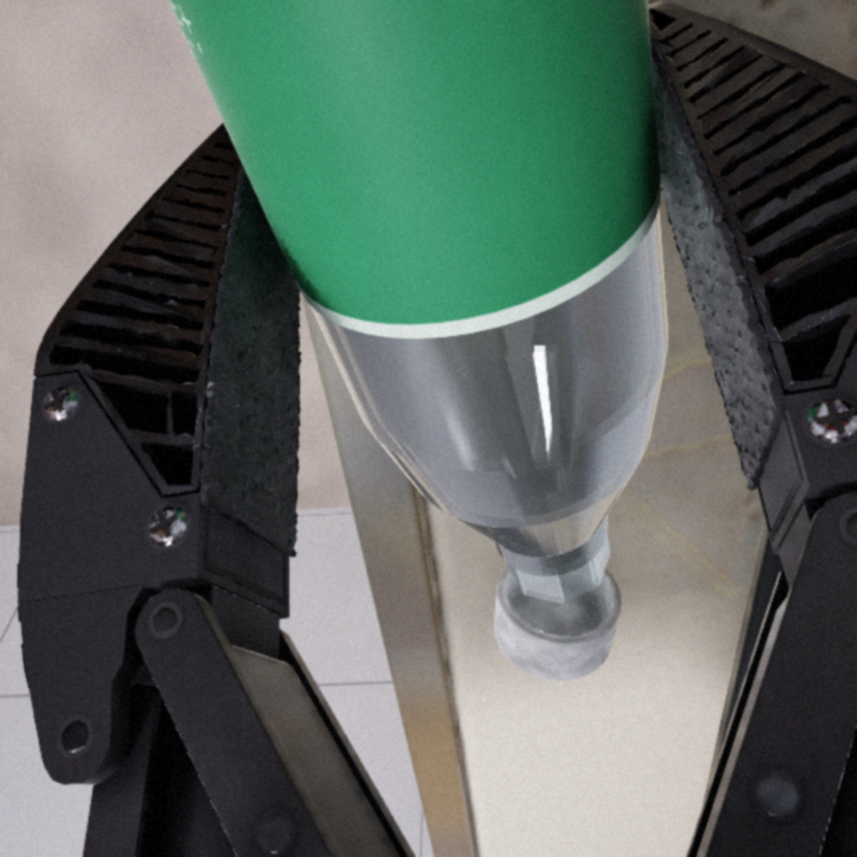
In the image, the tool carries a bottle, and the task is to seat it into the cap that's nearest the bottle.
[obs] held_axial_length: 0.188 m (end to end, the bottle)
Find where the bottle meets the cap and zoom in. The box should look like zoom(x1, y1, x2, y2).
zoom(390, 220, 810, 640)
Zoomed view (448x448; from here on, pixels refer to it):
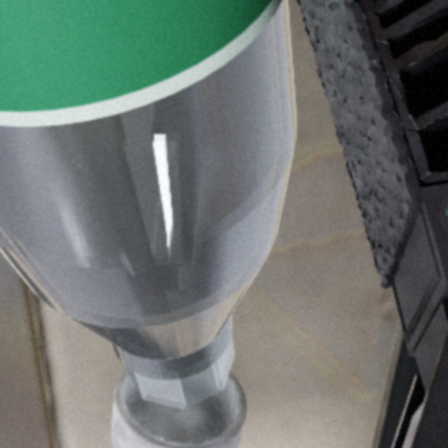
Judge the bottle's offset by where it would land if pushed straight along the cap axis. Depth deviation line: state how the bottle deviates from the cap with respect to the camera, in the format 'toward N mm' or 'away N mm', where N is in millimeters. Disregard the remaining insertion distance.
away 3.5 mm
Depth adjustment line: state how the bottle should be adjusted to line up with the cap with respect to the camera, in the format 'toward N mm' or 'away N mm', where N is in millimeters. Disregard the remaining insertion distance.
toward 3.5 mm
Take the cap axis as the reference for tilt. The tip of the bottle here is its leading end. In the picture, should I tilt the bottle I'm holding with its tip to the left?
Yes
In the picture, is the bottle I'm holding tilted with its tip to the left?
No
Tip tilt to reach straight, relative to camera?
9° toward the camera.
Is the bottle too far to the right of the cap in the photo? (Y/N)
N
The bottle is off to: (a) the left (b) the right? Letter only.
a
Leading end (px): [179, 362]
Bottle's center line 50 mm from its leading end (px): [138, 201]
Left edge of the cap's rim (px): [123, 385]
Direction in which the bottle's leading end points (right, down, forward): [0.25, 0.68, 0.69]
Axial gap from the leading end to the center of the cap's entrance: 6.9 mm
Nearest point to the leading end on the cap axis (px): [184, 375]
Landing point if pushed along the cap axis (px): [176, 382]
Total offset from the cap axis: 3.7 mm
